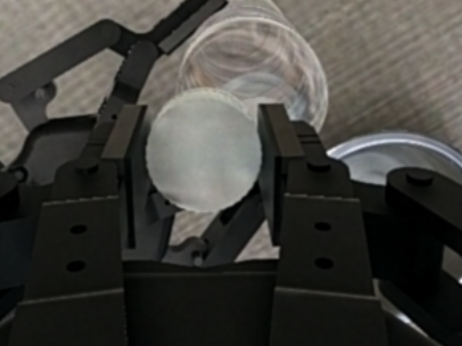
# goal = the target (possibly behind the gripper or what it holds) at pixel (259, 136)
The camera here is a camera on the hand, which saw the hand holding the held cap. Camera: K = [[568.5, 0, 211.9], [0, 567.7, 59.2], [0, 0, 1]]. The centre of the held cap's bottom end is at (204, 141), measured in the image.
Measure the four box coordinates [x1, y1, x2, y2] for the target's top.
[218, 96, 301, 174]

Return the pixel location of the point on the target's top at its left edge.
(217, 139)

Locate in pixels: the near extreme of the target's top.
(257, 96)

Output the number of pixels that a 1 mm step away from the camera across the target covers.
3.1

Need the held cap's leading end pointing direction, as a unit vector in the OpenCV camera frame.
[0.01, -0.09, 1.00]

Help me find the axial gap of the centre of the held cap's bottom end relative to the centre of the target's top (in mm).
10.2

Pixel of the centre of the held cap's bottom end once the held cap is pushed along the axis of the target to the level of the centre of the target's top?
(204, 129)

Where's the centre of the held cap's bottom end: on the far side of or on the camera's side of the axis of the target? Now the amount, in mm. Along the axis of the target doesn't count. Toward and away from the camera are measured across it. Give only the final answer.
3.4 mm to the camera's side

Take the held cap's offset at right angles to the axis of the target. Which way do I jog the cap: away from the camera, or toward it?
away

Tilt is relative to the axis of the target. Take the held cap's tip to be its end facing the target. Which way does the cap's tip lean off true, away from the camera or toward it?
Away
